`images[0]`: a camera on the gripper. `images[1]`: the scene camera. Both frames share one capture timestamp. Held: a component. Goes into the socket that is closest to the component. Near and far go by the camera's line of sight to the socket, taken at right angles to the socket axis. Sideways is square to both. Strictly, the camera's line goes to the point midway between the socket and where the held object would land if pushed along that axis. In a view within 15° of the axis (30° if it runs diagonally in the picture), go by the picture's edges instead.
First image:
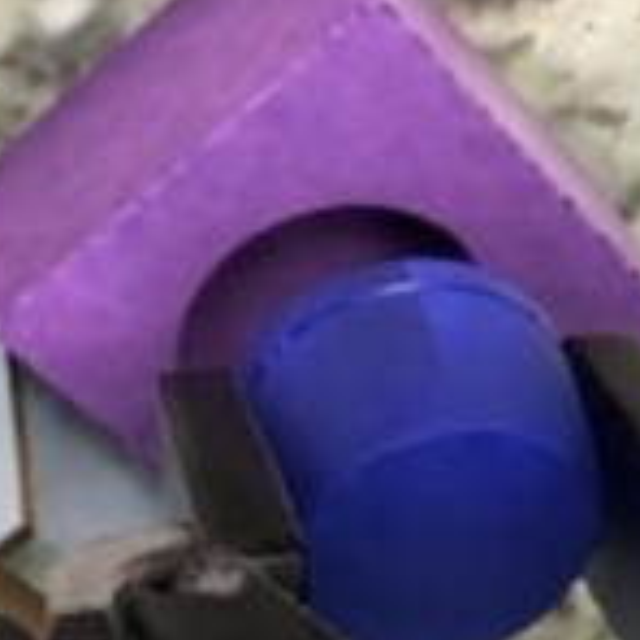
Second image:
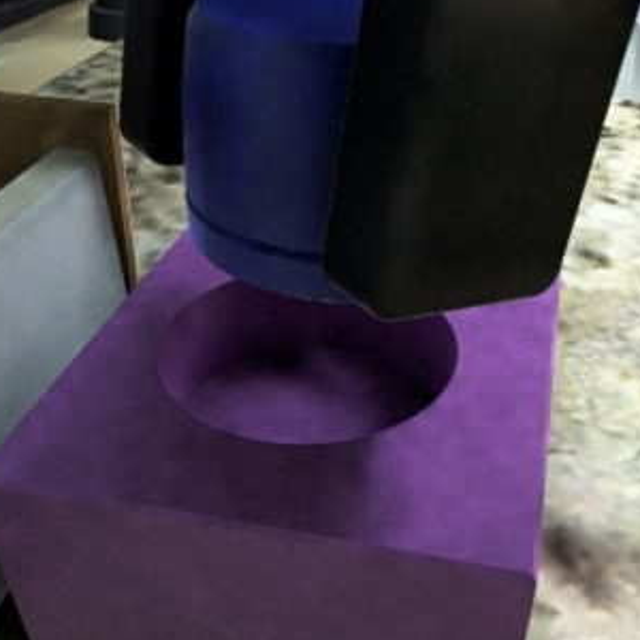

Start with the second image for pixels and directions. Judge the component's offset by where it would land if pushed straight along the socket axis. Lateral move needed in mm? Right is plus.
-4.5 mm
